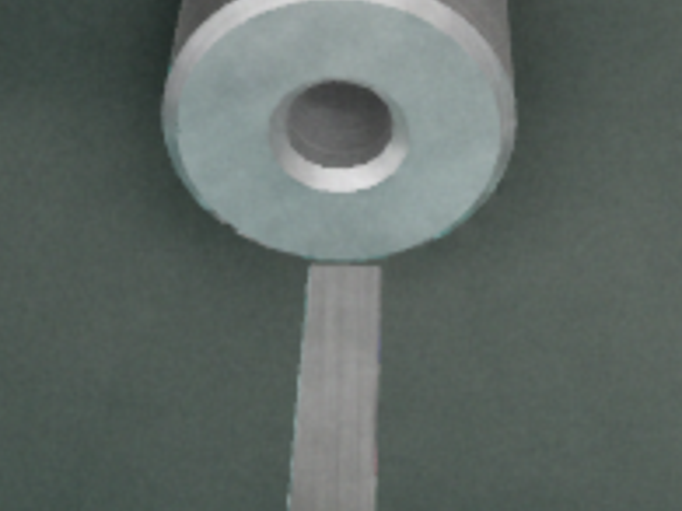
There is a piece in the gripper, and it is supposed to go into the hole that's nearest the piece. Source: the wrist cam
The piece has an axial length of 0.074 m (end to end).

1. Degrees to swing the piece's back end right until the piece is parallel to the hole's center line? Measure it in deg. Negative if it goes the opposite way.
1
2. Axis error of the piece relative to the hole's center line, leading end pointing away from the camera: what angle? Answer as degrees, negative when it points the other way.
4
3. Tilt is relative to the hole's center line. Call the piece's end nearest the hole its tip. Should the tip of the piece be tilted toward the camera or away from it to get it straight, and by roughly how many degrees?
Toward the camera, 4°
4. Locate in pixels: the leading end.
(345, 291)
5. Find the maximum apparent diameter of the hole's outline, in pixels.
133 px
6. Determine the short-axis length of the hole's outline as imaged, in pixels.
106 px
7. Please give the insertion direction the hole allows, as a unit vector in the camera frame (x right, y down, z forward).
[0.01, -0.58, 0.82]
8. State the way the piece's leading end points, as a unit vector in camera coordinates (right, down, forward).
[0.02, -0.52, 0.85]
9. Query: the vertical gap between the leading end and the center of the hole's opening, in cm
2.93 cm
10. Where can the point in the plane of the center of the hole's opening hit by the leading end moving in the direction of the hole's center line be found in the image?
(352, 133)
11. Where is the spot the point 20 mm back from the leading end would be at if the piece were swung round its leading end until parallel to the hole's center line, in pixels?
(339, 422)
